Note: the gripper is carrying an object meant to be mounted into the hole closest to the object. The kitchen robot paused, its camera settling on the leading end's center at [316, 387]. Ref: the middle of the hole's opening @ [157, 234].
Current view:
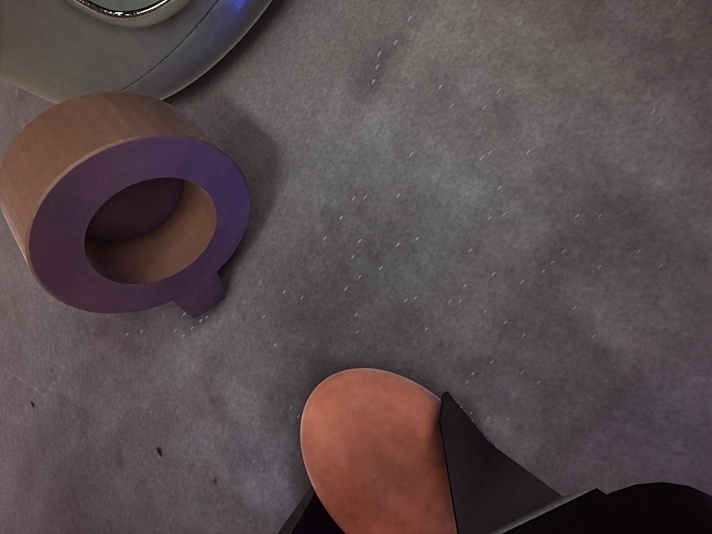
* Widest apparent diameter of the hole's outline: 138 px
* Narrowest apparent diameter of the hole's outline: 99 px
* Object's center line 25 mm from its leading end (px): [381, 449]
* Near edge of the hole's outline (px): [120, 190]
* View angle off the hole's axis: 43°
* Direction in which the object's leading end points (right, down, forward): [-0.73, -0.68, 0.03]
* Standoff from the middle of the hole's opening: 77.1 mm
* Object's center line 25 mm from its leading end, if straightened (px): [375, 460]
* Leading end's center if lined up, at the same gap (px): [284, 403]
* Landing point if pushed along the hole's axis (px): [188, 231]
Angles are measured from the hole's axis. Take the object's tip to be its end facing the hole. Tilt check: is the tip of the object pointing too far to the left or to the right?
left
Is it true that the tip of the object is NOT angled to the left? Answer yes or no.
no
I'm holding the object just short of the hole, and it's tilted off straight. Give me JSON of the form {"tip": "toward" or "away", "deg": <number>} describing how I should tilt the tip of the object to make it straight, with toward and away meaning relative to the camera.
{"tip": "away", "deg": 24}
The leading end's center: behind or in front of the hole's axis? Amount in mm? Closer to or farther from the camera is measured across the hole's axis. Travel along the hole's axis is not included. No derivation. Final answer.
6.7 mm behind
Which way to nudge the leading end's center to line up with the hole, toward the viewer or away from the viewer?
Toward
